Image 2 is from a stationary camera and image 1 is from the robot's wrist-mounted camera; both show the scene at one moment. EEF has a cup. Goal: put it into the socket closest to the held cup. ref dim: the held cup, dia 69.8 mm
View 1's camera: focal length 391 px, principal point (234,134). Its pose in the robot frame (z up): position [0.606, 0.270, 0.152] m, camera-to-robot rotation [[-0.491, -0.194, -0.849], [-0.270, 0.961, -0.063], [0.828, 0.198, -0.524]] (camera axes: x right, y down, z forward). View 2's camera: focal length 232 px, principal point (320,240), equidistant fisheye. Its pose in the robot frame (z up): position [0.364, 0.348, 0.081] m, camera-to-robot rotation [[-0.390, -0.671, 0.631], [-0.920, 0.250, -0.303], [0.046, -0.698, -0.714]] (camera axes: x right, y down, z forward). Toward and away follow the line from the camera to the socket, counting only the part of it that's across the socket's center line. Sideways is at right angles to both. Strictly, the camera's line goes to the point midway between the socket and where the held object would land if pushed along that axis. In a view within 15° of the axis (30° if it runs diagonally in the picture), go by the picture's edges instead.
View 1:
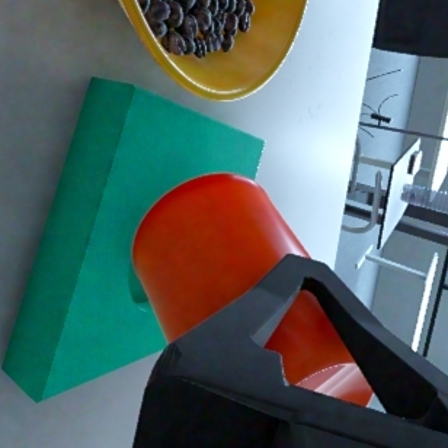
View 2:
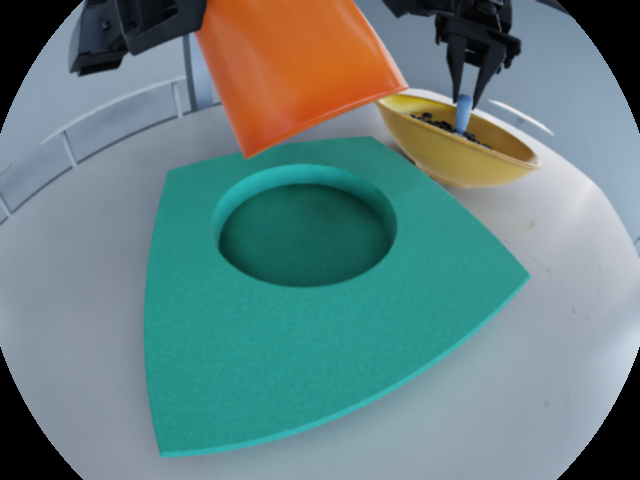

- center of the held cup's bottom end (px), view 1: (207,237)
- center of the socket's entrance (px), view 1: (178,247)
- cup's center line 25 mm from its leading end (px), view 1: (227,274)
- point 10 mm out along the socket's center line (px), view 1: (192,253)
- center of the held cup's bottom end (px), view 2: (325,120)
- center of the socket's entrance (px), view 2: (304,207)
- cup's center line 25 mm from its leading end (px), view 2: (298,67)
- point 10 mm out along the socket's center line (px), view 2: (304,184)
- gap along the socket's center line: 26.9 mm
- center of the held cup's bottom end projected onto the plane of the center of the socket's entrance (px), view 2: (321,177)
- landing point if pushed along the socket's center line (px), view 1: (165,219)
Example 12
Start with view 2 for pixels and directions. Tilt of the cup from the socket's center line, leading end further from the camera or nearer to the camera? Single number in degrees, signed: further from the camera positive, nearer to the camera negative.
-18
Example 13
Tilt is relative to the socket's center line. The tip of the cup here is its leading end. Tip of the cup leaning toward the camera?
Yes
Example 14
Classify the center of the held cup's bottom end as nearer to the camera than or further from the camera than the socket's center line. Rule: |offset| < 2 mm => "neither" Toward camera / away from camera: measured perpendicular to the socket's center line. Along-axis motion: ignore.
further
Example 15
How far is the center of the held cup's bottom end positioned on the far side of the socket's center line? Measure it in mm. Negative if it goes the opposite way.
22.5
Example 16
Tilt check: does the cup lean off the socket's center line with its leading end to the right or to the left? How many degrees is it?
27° right
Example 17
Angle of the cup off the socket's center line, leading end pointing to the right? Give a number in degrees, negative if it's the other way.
27
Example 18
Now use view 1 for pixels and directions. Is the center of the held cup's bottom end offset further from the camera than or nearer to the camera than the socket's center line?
nearer
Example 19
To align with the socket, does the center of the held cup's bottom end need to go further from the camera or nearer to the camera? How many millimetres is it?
21.3 mm further
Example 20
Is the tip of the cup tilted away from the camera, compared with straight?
Yes
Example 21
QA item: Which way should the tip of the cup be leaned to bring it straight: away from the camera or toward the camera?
The tip should be leaned 21° toward the camera.
